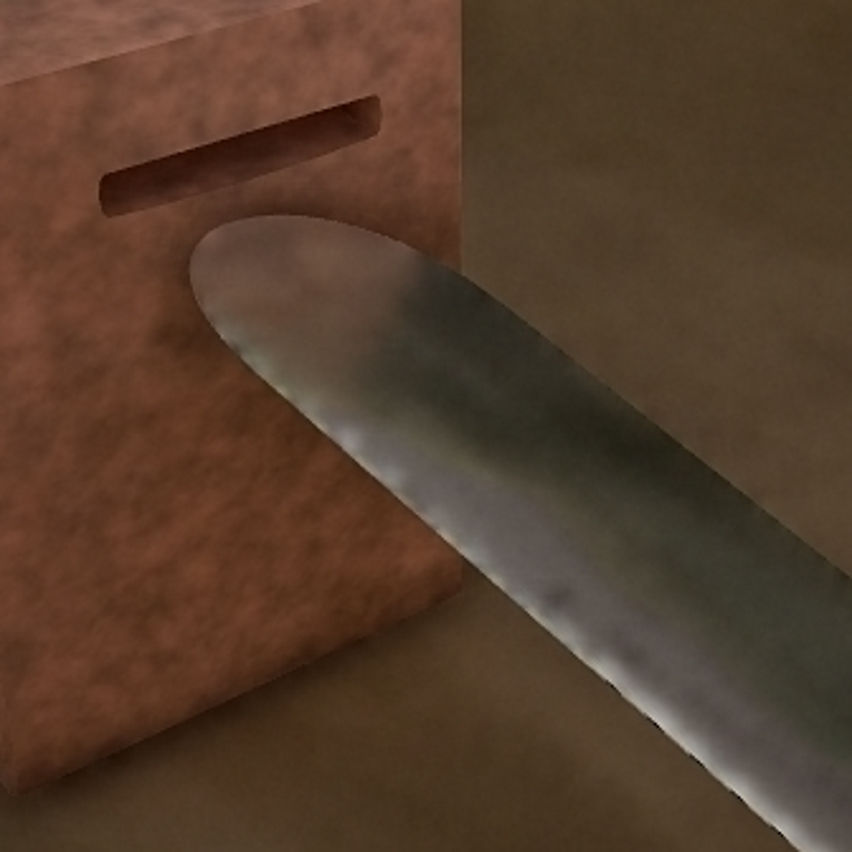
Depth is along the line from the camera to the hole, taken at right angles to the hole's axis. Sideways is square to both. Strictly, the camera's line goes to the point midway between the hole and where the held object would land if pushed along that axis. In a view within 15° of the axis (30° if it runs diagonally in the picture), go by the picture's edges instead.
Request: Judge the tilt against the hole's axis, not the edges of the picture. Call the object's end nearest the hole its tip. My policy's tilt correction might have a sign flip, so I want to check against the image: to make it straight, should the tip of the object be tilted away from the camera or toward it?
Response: The tip should be tilted away from the camera.

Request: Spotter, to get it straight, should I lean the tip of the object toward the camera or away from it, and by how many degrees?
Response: Away from the camera, 10°

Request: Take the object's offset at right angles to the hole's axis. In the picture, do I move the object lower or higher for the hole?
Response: Move it higher in the picture.

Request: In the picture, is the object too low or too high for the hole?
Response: It's too low in the picture.

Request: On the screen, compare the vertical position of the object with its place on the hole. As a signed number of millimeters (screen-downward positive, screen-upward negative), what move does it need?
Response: -4.6 mm

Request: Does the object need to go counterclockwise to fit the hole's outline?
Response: Yes

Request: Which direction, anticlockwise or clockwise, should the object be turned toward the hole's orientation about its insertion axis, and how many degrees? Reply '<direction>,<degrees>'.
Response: anticlockwise,13

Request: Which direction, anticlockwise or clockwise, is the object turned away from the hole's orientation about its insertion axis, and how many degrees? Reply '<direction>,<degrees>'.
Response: clockwise,13
